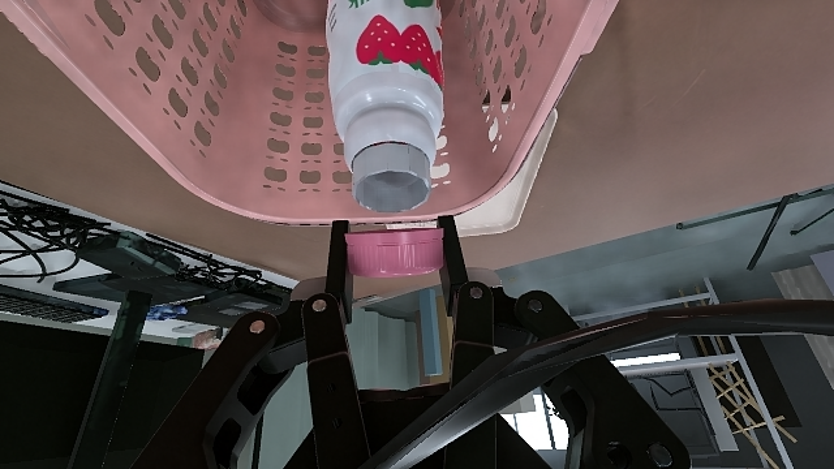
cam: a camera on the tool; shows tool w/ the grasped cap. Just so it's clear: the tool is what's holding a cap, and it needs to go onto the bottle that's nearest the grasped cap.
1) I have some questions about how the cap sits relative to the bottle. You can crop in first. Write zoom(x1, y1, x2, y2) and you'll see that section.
zoom(330, 130, 510, 310)
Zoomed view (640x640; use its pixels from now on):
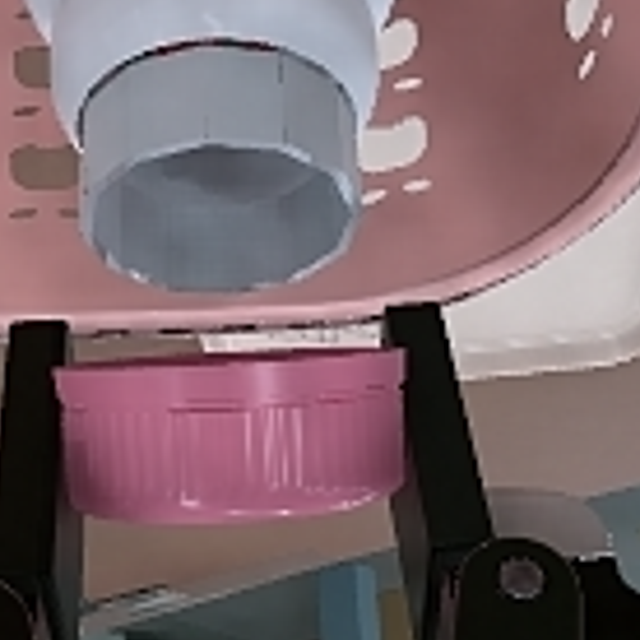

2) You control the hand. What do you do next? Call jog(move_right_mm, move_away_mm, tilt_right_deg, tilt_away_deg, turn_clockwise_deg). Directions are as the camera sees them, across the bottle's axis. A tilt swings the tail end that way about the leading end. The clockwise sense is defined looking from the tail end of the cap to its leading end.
jog(-0.2, 0.2, -1, -29, 0)

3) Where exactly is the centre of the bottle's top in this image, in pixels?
(222, 224)

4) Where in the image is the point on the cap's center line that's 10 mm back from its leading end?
(235, 443)

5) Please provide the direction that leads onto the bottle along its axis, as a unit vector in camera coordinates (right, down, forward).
[-0.07, -0.89, 0.44]

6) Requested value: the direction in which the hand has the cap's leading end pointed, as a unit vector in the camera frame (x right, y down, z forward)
[-0.05, -1.00, -0.05]

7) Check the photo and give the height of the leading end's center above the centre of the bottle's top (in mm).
18

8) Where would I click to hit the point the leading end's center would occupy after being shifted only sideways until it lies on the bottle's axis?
(228, 357)

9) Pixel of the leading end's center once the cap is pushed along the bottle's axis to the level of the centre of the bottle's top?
(224, 223)
